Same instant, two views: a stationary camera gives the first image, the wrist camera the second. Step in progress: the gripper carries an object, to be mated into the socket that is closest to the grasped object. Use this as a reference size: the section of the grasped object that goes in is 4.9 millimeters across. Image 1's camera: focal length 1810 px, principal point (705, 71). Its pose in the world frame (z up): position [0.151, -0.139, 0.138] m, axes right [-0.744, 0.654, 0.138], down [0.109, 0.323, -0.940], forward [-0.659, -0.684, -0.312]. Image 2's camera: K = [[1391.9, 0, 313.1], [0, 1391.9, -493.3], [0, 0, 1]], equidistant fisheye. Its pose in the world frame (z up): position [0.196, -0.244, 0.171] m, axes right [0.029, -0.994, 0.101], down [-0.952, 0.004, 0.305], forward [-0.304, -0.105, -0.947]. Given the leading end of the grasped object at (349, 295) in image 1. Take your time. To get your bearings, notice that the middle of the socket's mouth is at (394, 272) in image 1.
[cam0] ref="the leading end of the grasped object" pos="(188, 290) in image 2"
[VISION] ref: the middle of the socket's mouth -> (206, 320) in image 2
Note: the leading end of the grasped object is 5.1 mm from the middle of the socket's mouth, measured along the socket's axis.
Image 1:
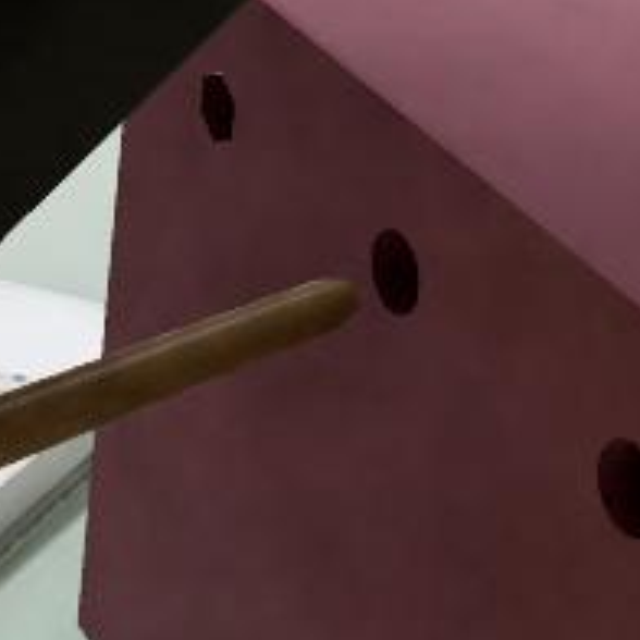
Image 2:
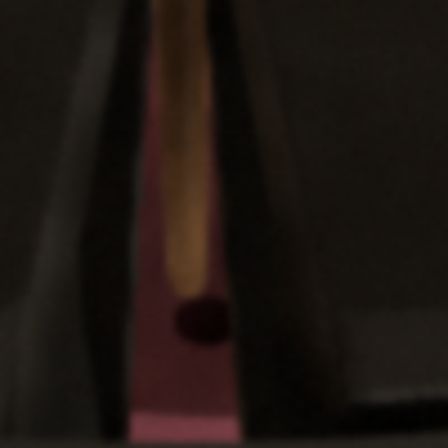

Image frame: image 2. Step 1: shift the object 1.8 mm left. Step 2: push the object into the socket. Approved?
Not yet. That move goes the wrong way. Tilt the object's back end 10° to the near side, pivoting on its leading end. Move the object 1.8 mm right. Then slide it straight in.
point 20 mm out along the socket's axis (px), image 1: (153, 323)
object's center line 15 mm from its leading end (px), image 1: (163, 367)
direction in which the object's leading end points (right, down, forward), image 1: [0.76, -0.27, 0.59]
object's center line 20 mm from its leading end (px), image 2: (184, 133)
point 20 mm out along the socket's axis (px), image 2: (203, 193)
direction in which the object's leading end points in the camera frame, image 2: [-0.02, 0.99, 0.13]
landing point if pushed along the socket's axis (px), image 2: (189, 320)
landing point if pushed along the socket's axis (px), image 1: (407, 283)
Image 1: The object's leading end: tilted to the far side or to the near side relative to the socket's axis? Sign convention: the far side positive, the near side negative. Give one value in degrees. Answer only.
-6
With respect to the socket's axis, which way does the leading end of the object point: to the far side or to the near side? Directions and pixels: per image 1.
near side
